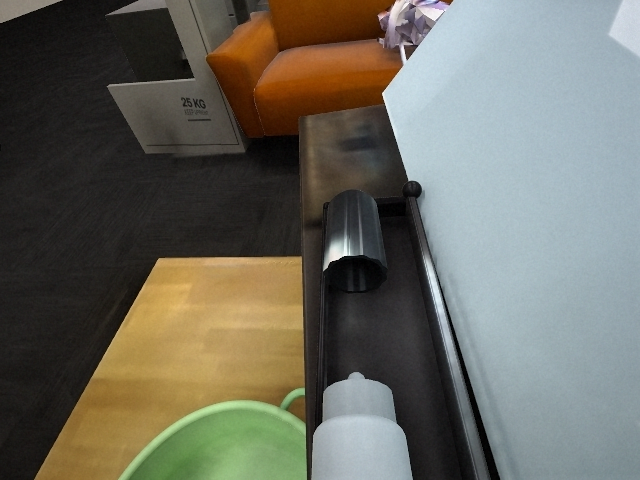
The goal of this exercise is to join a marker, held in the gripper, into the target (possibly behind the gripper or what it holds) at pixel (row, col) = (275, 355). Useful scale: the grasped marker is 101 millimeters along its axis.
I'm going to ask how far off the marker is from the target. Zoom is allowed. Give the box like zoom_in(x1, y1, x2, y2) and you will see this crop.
zoom_in(110, 130, 460, 480)
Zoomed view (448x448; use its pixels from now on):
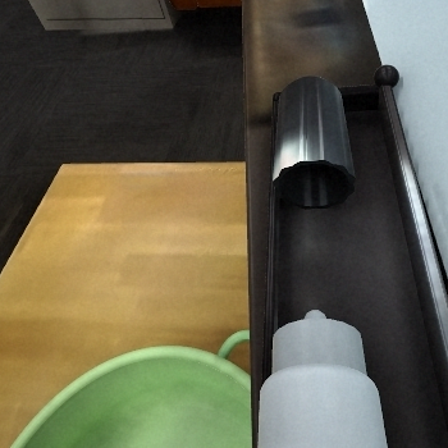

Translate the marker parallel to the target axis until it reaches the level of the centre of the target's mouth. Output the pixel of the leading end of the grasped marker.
(309, 178)

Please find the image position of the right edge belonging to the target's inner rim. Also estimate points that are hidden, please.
(349, 185)

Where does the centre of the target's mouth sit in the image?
(314, 186)

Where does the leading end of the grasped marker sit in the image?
(315, 311)

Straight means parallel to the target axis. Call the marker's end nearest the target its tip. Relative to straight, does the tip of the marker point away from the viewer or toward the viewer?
away

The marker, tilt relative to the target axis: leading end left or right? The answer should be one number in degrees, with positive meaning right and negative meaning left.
-1

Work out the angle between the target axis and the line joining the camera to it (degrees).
53°

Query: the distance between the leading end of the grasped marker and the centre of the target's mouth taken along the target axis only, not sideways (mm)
29.0 mm

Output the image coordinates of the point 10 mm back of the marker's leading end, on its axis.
(318, 373)

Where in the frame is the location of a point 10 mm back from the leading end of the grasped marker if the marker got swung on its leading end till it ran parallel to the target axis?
(317, 376)

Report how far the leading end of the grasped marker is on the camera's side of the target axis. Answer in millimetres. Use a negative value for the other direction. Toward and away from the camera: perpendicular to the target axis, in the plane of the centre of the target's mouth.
+3.0

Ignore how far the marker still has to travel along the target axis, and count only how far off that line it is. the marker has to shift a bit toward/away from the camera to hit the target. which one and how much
away, 3.0 mm

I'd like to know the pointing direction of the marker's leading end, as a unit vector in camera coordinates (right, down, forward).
[0.03, -0.63, 0.77]

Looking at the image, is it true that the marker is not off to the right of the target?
Yes

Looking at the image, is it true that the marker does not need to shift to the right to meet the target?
No
